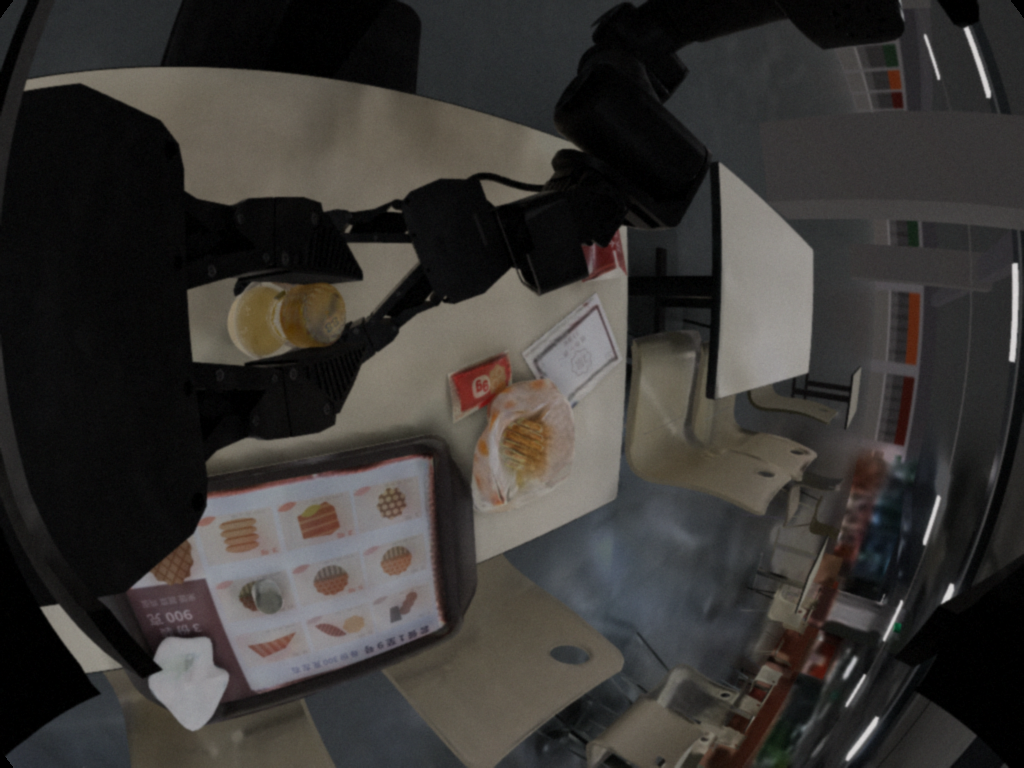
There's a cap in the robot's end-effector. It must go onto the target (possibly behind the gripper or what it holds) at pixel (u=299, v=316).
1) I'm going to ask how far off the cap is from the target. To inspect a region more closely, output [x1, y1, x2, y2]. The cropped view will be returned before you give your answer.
[260, 270, 360, 370]
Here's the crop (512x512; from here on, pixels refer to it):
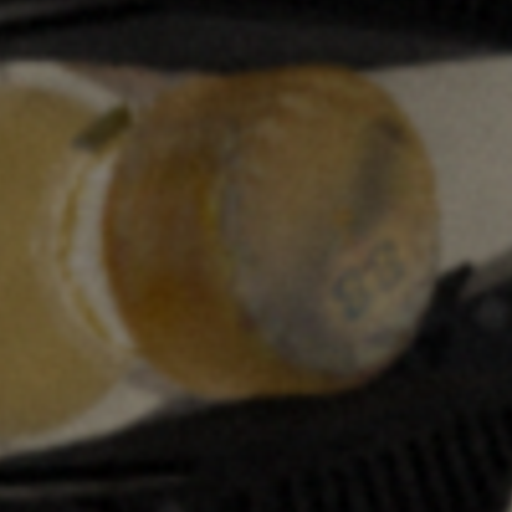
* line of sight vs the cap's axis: 41 degrees
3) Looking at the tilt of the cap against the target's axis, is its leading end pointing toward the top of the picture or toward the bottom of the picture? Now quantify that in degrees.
1 degree down
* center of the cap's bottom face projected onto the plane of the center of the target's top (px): (200, 240)
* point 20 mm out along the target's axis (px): (248, 233)
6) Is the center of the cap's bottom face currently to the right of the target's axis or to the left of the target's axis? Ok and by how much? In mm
0 mm
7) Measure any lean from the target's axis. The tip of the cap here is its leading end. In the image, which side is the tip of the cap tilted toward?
Left
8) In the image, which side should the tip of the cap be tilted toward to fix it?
Right
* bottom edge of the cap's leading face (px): (227, 397)
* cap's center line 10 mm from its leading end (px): (290, 231)
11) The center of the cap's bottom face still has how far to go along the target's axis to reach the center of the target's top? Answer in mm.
Unclear when looking along the axis: probably 1 to 25 mm. A look from the side would help.
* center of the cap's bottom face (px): (221, 237)
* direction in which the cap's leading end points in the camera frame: [-0.93, -0.04, 0.36]
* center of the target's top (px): (204, 239)
